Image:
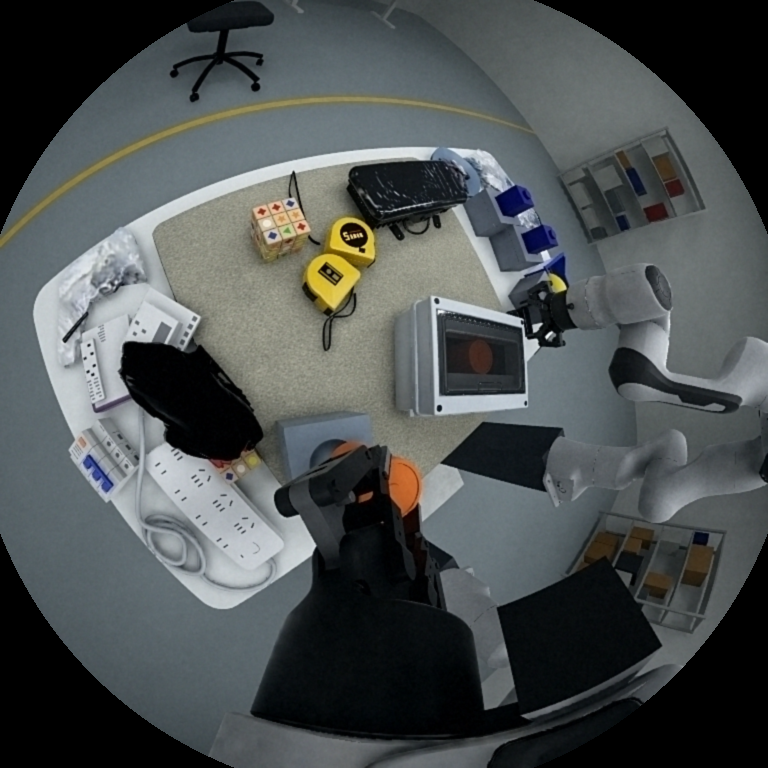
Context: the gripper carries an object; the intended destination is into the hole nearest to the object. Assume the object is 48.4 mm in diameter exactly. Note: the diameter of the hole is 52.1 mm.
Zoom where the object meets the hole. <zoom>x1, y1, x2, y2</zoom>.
<zoom>280, 390, 440, 550</zoom>
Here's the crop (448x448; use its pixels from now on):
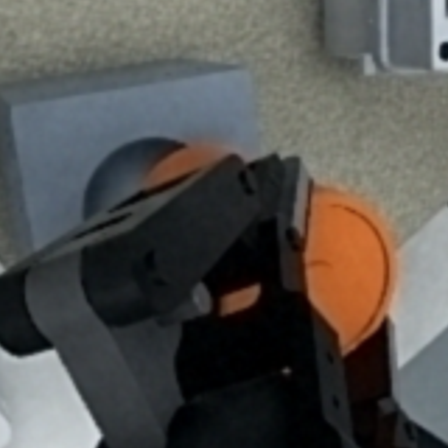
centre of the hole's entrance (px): (153,208)
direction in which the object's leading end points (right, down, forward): [-0.44, 0.04, 0.90]
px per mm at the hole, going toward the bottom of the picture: 2.6
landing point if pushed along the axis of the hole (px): (177,197)
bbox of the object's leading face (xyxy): [134, 143, 268, 281]
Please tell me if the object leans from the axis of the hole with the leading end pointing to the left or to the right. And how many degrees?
right, 1°
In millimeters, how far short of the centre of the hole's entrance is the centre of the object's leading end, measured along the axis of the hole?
Unclear at this size: about 13 to 44 mm. A closer look would settle it.
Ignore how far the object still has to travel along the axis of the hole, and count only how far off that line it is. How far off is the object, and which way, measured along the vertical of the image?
3.4 mm toward the top
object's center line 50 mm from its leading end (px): (265,253)
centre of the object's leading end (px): (203,214)
